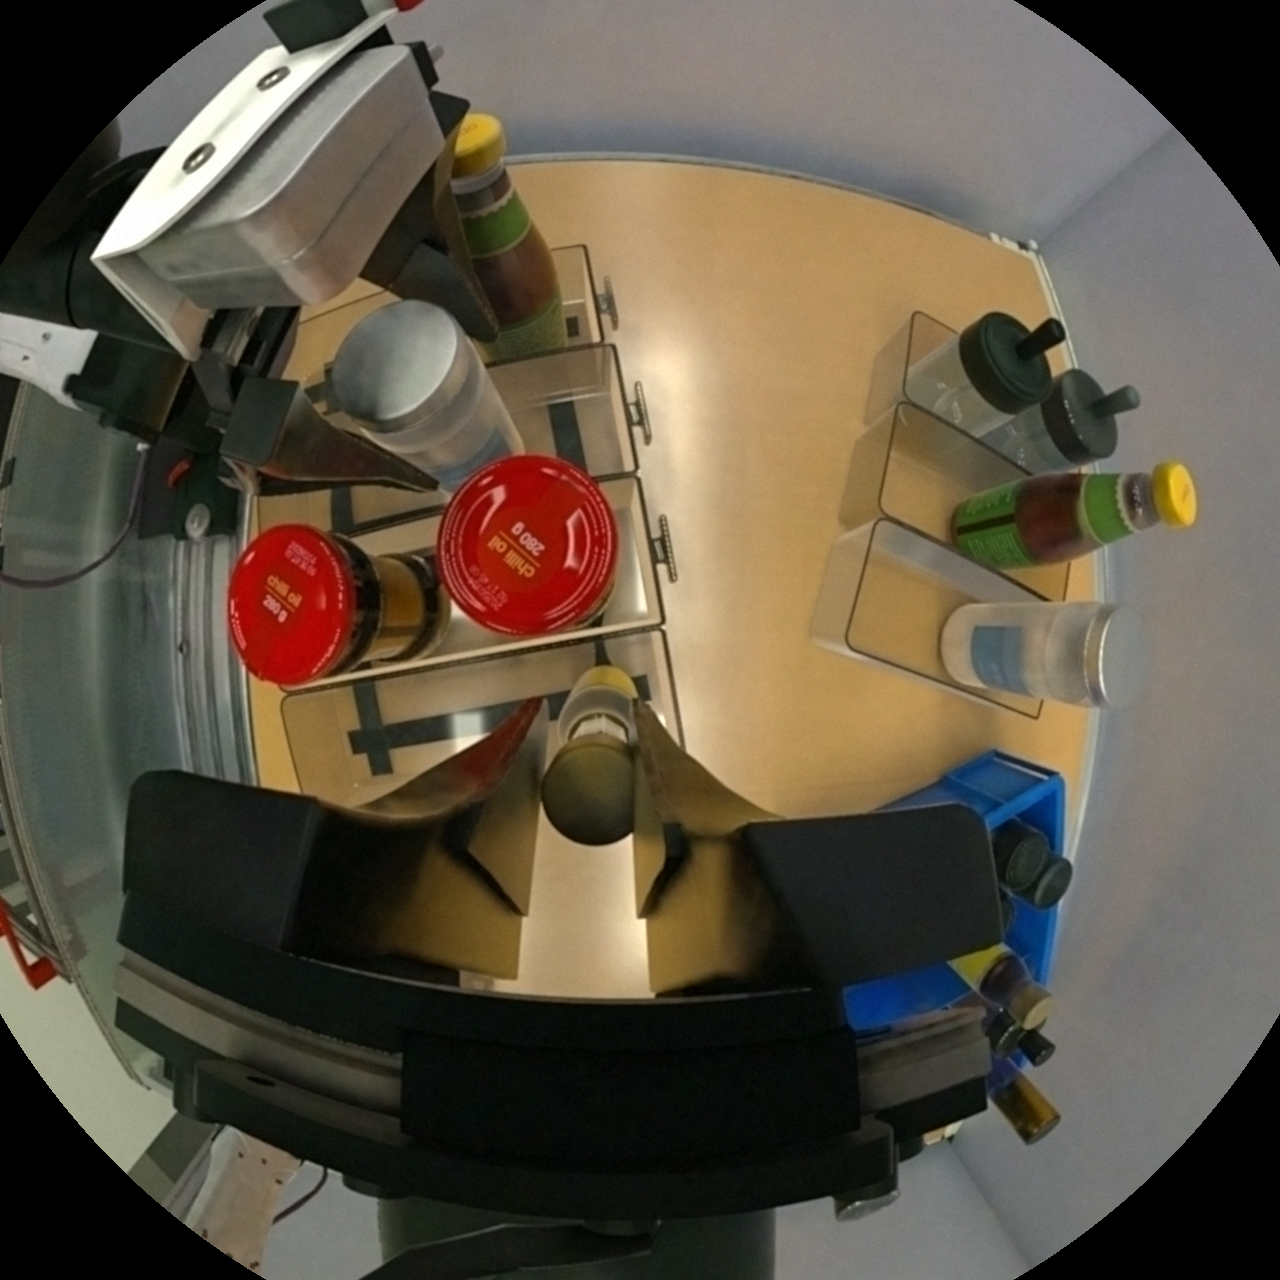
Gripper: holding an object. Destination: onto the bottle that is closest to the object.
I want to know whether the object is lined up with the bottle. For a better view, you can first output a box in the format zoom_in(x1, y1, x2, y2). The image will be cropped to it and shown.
zoom_in(490, 680, 680, 870)
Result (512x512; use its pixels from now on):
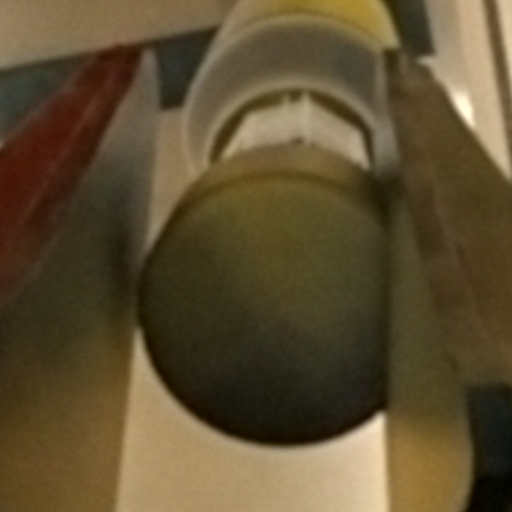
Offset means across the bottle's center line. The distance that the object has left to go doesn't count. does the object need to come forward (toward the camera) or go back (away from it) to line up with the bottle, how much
back, 1.7 mm
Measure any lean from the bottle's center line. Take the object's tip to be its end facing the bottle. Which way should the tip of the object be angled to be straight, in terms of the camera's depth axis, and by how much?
Toward the camera, 4.2°
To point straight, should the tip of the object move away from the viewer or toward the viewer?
toward
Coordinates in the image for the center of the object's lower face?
(288, 268)
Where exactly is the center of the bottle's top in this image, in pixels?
(292, 205)
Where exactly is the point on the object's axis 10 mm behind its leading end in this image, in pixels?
(285, 292)
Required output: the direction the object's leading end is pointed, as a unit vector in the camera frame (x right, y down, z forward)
[-0.05, 0.03, 1.00]
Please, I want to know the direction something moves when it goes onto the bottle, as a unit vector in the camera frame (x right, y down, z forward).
[-0.05, -0.04, 1.00]
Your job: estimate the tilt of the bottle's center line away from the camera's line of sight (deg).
15.4°
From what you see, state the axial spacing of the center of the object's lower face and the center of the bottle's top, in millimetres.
31.2 mm
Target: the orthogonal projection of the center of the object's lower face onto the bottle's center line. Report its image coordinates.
(284, 283)
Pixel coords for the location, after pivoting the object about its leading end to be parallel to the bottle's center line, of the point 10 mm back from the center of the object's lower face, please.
(285, 299)
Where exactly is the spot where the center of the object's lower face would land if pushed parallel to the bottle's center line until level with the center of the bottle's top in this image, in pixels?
(295, 192)
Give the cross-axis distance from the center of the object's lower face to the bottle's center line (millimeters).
1.7 mm
